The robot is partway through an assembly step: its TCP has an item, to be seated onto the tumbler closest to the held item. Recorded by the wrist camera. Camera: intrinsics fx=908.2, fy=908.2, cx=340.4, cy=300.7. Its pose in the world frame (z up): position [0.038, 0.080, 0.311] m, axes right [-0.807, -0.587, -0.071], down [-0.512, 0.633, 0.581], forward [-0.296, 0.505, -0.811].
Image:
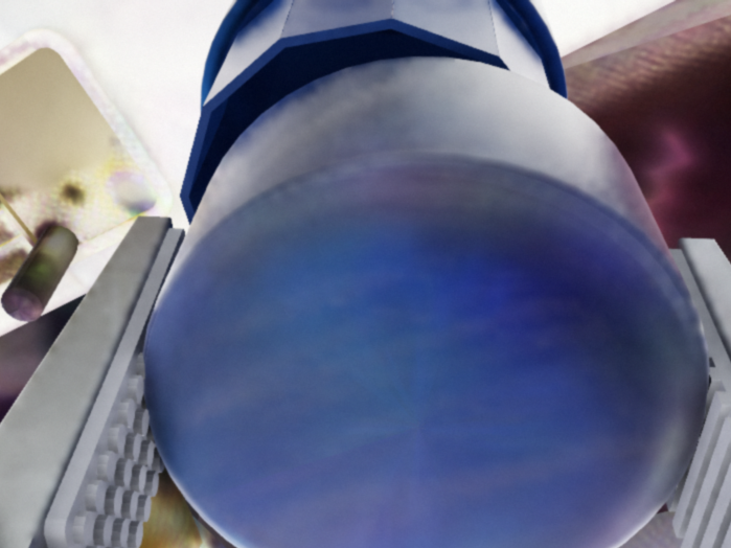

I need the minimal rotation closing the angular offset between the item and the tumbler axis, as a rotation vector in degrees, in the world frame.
[-2, -2, 0]

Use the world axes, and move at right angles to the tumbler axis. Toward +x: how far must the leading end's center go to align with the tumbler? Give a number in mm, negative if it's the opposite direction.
8.7

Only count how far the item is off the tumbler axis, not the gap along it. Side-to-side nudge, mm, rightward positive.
-7.0 mm

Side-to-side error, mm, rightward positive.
7.0 mm

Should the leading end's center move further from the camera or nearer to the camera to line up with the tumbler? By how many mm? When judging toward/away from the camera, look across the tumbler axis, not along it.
Nearer, 5.2 mm

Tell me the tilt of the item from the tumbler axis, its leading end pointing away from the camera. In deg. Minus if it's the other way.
3

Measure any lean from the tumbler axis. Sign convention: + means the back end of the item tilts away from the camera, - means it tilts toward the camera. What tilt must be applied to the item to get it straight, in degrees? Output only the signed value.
+3

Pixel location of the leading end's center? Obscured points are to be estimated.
[418, 276]

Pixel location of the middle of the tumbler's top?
[373, 212]

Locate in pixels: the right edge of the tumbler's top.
[571, 219]

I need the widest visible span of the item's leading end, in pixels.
456 px

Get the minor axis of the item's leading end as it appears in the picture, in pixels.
391 px

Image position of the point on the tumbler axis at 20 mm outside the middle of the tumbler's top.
[367, 287]

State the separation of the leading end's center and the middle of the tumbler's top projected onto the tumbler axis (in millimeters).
9.2 mm

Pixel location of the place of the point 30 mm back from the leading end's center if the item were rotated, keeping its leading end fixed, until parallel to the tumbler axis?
[417, 415]

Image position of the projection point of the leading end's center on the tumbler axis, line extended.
[371, 244]

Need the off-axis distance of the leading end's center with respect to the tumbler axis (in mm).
8.7 mm
